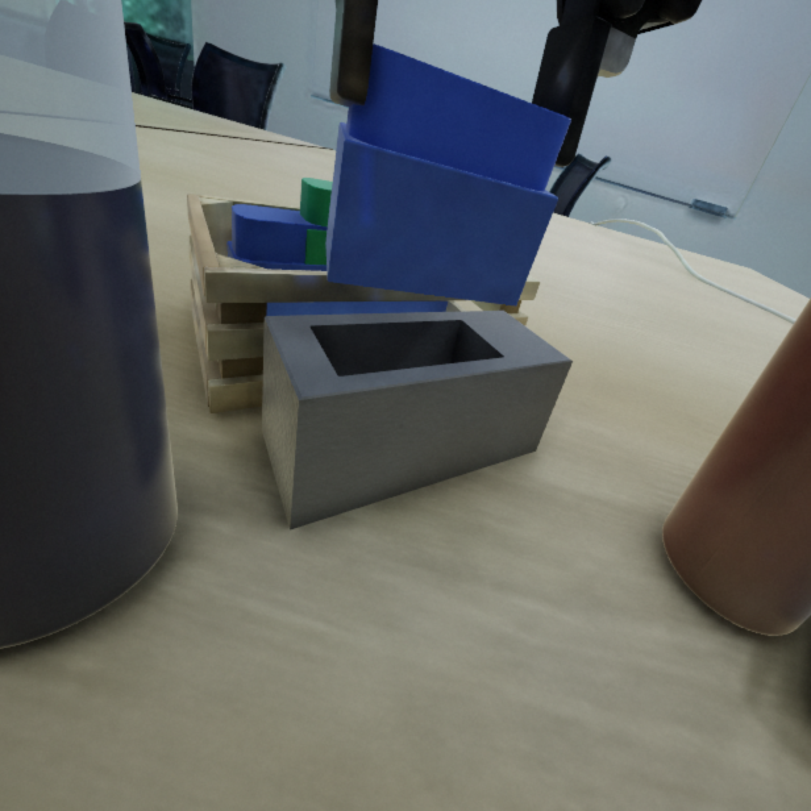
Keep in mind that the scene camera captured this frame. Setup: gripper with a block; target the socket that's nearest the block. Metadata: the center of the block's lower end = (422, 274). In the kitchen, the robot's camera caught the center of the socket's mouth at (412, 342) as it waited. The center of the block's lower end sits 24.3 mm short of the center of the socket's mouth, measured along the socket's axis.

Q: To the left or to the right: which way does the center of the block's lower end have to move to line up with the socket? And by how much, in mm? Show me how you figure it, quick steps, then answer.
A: Bottom at (422, 274), socket at (412, 342)
Gap along the axis ≈ 24.3 mm
Pushed straight in, it lands at (410, 335)
Its miss has a component of 4.0 px to the left
Scale that way ≈ 2.75 px/mm
Offset = 4.0 / 2.75 = 1.5 mm
=> 1.5 mm right
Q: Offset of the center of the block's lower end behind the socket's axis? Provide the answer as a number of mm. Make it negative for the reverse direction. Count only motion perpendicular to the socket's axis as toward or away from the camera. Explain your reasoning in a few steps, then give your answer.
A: Bottom at (422, 274), socket at (412, 342)
Gap along the axis ≈ 24.3 mm
Pushed straight in, it lands at (410, 335)
Its miss has a component of 6.2 px away from the viewer
Scale that way ≈ 1.23 px/mm
Offset = 6.2 / 1.23 = 5.0 mm
=> +5.0
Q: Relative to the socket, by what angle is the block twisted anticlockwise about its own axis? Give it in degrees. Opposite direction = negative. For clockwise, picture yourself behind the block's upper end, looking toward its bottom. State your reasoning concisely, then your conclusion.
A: Across its bottom, its midline runs from (326, 259) to (501, 286)
Matched to the socket, that would run from (330, 270) to (492, 276)
So it's rolled about 15° clockwise
=> -15
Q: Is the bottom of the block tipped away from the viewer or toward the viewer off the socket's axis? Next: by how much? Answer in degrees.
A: 5 deg away
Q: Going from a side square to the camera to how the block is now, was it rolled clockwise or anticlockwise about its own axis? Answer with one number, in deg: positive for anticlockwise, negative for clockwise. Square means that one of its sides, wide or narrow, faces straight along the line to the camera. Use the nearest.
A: +17
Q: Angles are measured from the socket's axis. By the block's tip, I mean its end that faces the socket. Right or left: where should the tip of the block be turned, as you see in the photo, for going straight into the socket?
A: right
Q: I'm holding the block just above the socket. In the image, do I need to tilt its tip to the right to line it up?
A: Yes
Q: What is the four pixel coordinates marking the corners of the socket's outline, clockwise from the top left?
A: (309, 325), (461, 319), (505, 357), (338, 376)
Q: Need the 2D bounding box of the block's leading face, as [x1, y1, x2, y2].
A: [325, 241, 517, 306]
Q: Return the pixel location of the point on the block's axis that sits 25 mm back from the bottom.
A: (440, 202)
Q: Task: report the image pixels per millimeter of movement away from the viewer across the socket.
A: 1.3
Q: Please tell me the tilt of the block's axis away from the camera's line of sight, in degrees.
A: 68
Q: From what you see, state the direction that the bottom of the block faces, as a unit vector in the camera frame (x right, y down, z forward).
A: [-0.29, 0.82, 0.49]
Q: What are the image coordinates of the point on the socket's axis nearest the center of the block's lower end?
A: (425, 279)
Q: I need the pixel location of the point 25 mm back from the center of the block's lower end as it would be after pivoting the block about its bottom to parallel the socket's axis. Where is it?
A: (436, 200)
